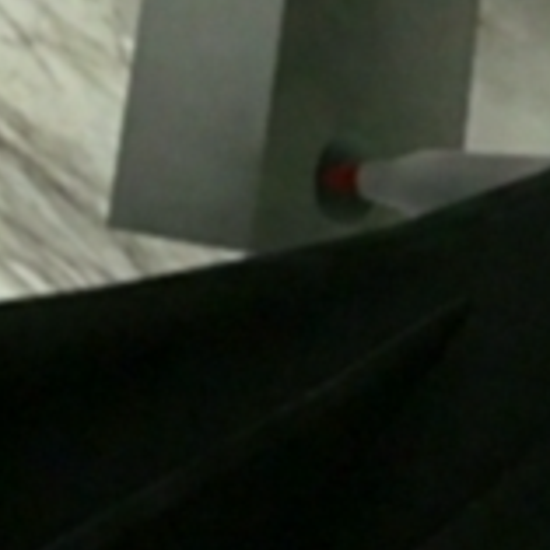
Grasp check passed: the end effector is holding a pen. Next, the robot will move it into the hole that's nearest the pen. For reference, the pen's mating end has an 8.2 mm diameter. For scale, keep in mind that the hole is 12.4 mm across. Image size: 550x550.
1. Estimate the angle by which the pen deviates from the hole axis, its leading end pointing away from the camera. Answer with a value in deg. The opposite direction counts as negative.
-0.3
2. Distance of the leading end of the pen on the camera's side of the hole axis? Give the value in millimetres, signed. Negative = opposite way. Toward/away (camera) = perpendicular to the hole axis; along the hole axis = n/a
8.0
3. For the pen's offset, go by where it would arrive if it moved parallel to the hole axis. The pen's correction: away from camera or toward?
Away from the camera.
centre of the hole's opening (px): [347, 179]
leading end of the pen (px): [327, 176]
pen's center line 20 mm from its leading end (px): [452, 187]
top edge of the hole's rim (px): [352, 132]
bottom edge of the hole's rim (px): [342, 226]
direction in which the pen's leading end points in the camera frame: [-0.72, 0.05, 0.69]
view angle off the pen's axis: 45.9 degrees
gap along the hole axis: 4.2 mm
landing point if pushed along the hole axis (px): [304, 174]
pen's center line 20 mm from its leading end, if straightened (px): [451, 190]
